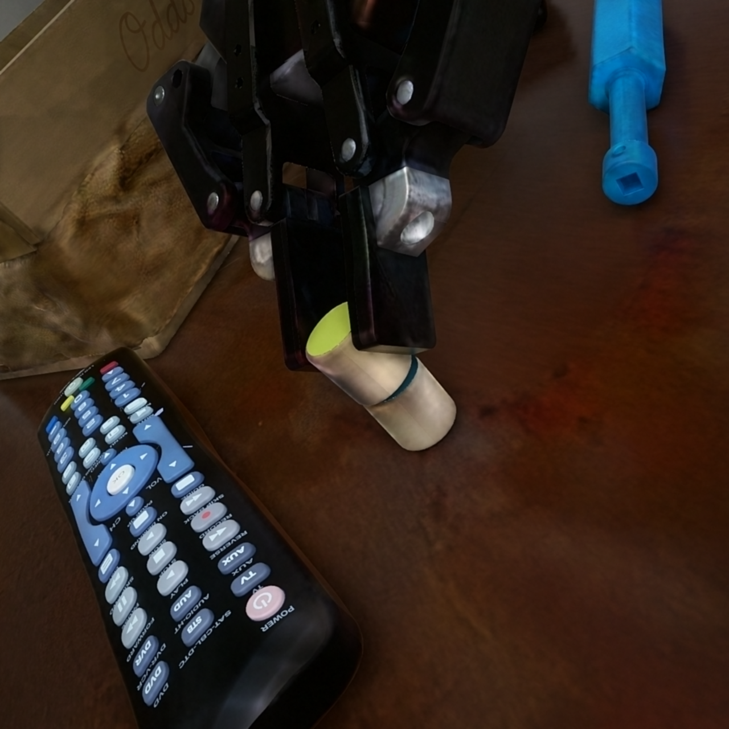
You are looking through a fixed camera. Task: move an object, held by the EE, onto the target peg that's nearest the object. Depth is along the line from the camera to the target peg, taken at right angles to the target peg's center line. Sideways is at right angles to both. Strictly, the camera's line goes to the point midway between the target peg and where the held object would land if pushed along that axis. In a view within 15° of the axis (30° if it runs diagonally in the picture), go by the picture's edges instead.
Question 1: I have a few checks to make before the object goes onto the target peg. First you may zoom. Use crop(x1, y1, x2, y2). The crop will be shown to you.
crop(300, 290, 450, 440)
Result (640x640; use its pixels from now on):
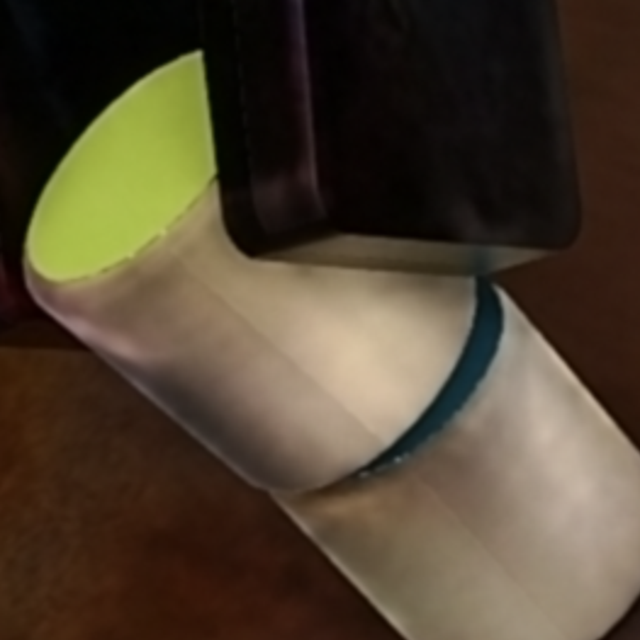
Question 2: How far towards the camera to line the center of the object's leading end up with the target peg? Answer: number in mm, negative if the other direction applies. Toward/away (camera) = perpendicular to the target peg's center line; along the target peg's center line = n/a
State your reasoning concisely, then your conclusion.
Lower end at (358, 368), target peg at (374, 380)
Gap along the axis ≈ 1.7 mm
Pushed straight on, it lands at (374, 386)
Its miss has a component of 5.0 px closer to the camera
Scale that way ≈ 9.51 px/mm
Offset = 5.0 / 9.51 = 0.5 mm
=> -0.5
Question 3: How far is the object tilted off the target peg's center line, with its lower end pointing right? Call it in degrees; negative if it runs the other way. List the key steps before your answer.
Lower end at (358, 368)
10 mm back along its center line: (246, 267)
If it were straight, that would be at (260, 258)
The difference has a component of 16.2 px left
At about 17.62 px/mm, that's 16.2 / 17.62 = 0.9 mm
Its top leans asin(0.9 / 10) = 5° that way, so its lower end points right
=> 5
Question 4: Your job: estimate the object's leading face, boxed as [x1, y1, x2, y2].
[238, 240, 483, 499]
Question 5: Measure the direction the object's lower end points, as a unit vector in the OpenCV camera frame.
[0.65, 0.58, 0.49]
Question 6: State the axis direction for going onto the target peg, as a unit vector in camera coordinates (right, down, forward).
[0.57, 0.63, 0.53]
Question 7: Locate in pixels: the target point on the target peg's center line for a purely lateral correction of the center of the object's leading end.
(357, 361)
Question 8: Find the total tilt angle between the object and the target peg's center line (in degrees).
6°
